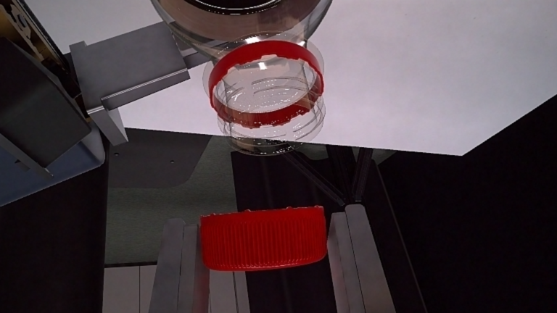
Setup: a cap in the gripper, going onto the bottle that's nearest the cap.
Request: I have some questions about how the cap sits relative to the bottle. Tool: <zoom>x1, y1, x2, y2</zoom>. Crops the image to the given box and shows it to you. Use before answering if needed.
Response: <zoom>150, 60, 380, 290</zoom>
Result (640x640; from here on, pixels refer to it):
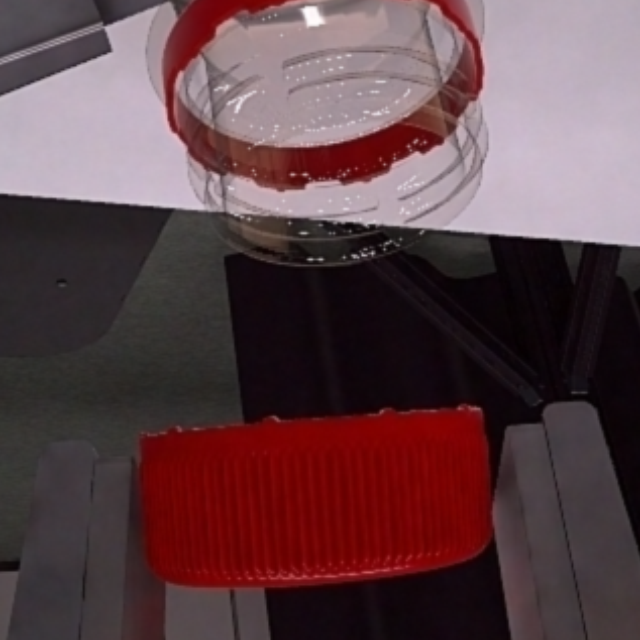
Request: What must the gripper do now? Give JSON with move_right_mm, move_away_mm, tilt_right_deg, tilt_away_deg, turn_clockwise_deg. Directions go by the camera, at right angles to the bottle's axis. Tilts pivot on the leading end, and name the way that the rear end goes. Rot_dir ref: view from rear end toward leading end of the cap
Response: {"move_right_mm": 6.3, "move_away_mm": -7.4, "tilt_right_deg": 5, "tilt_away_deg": -19, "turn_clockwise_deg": 0}
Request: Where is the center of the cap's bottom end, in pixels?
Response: (311, 418)
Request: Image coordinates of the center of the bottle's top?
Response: (346, 198)
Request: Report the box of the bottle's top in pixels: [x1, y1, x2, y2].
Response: [205, 110, 484, 268]
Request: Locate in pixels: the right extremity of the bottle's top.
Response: (485, 174)
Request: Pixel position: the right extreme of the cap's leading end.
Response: (480, 404)
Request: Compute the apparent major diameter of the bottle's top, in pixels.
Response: 280
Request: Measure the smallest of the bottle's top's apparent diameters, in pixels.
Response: 149
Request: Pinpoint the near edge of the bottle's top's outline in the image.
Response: (336, 113)
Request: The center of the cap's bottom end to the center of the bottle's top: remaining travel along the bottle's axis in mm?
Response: 17.2 mm
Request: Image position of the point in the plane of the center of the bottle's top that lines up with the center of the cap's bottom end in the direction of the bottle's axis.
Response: (285, 250)
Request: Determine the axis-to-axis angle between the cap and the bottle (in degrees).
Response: 20
